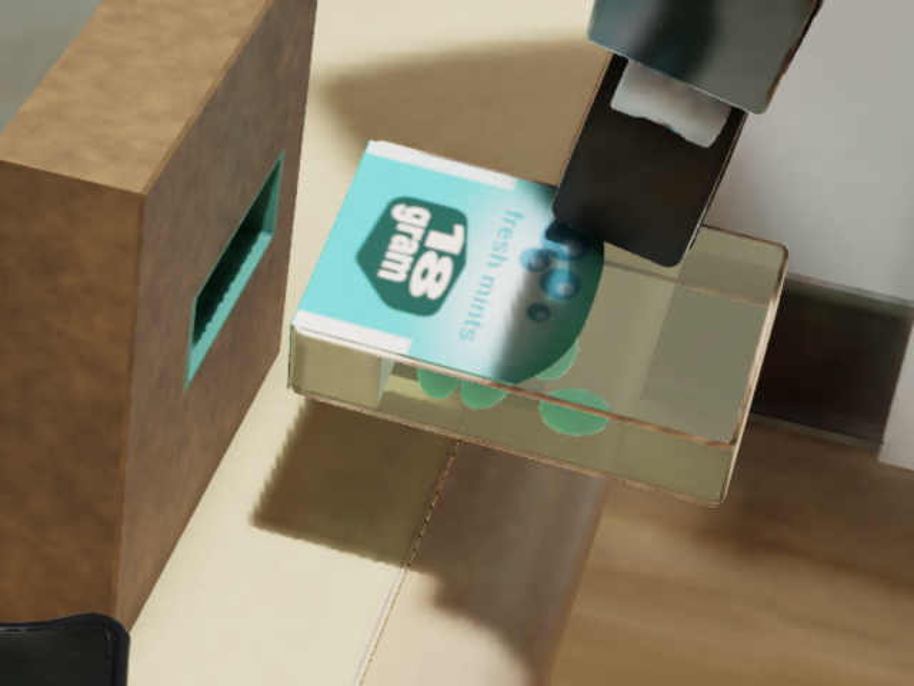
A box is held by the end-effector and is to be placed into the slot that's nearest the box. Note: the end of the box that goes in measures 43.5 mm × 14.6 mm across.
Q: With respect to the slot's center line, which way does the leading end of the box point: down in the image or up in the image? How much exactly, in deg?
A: up, 1 degree
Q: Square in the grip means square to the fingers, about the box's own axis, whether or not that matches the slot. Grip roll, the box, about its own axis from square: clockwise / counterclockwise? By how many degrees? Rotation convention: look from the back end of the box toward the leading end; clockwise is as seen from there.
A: counterclockwise, 16 degrees
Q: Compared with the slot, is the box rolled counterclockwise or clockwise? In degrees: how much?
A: counterclockwise, 14 degrees
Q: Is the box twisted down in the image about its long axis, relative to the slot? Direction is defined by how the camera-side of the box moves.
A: yes
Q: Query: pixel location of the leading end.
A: (329, 262)
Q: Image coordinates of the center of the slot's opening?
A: (235, 267)
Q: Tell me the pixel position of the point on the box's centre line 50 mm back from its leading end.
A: (640, 341)
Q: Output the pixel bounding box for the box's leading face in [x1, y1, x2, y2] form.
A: [285, 136, 370, 393]
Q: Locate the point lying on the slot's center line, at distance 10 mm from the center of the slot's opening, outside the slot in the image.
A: (296, 281)
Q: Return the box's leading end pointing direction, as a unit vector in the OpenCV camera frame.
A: [-0.96, -0.25, 0.13]
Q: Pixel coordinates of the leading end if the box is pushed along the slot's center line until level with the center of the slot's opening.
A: (240, 241)
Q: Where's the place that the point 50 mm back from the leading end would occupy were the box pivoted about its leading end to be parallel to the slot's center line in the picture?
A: (641, 337)
